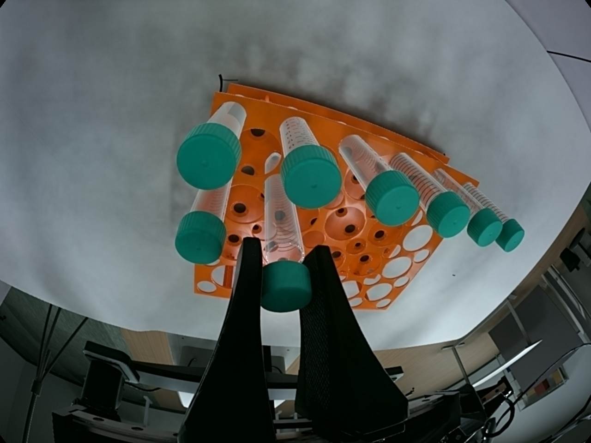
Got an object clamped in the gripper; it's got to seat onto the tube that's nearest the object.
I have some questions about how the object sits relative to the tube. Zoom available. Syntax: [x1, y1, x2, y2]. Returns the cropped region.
[240, 230, 340, 330]
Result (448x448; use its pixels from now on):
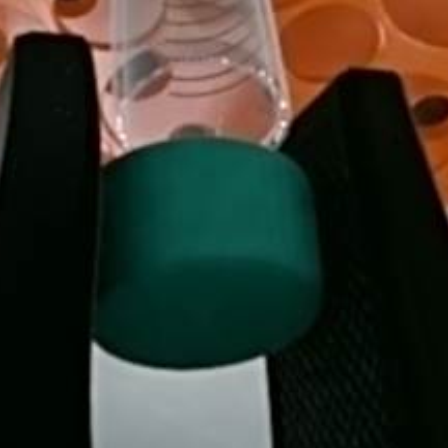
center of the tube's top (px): (202, 122)
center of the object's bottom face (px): (190, 209)
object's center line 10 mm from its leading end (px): (203, 307)
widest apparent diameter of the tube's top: 178 px
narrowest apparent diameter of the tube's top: 125 px
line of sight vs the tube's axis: 45°
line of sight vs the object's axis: 55°
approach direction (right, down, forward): [-0.10, -0.60, 0.79]
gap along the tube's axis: 9.1 mm
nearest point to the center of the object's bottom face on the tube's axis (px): (210, 195)
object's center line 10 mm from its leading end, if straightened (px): (198, 301)
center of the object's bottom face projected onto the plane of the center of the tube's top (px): (184, 136)
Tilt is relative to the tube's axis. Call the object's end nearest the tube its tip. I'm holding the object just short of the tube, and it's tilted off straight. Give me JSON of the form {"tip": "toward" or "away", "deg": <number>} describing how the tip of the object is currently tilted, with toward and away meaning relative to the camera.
{"tip": "toward", "deg": 6}
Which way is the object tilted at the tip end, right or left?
Left
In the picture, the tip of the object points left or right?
left
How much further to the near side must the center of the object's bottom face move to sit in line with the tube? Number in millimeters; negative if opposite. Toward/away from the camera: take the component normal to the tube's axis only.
+1.7
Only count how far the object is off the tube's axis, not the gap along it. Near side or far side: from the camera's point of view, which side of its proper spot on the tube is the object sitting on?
Far side
